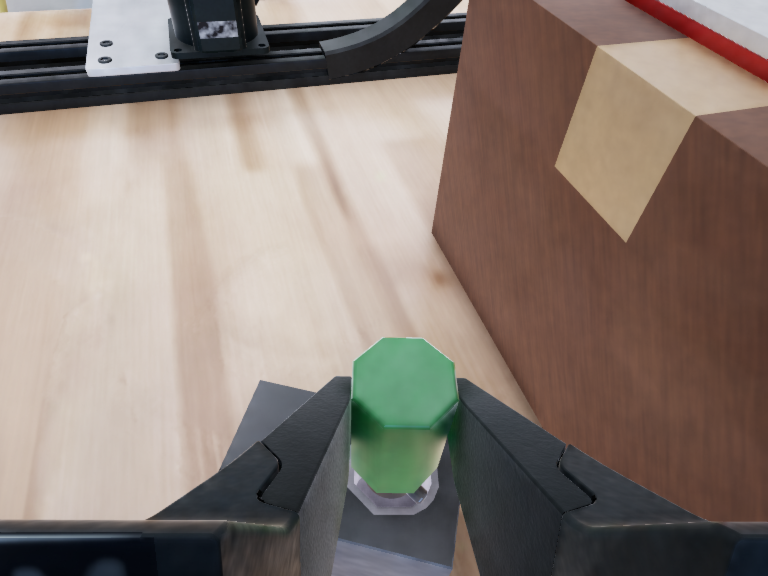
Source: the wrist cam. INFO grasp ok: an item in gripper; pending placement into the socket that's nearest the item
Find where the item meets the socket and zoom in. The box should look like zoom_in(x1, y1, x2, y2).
zoom_in(230, 276, 530, 576)
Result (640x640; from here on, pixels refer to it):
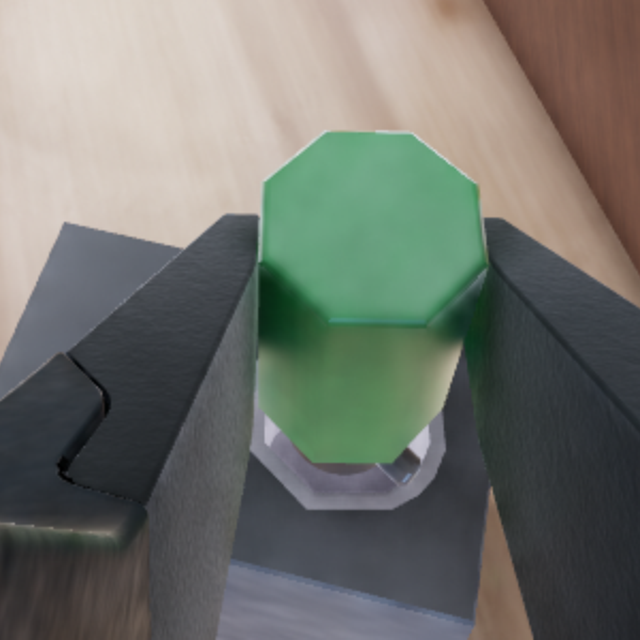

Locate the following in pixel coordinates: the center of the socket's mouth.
(346, 409)

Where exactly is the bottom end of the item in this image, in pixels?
(342, 421)

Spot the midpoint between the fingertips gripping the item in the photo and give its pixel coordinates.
(358, 267)

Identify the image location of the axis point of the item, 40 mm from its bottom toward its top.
(367, 256)

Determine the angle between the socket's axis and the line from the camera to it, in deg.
23°

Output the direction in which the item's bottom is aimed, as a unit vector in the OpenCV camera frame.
[-0.05, 0.66, 0.75]

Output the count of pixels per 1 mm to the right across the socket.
7.8

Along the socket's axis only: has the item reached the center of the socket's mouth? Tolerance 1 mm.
No

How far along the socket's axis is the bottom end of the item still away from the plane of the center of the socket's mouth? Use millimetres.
7 mm

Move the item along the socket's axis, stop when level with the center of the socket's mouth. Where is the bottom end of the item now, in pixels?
(338, 442)

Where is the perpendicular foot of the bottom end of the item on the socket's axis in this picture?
(350, 387)

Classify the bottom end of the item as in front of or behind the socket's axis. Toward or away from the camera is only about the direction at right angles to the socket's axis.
In front

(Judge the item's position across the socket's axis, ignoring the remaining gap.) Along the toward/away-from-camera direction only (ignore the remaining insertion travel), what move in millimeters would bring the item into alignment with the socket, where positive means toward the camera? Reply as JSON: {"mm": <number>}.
{"mm": -4}

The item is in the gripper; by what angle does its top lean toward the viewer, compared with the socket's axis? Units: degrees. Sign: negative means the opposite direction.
+1

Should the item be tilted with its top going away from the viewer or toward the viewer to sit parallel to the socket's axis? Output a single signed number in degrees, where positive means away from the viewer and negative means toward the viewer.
+1
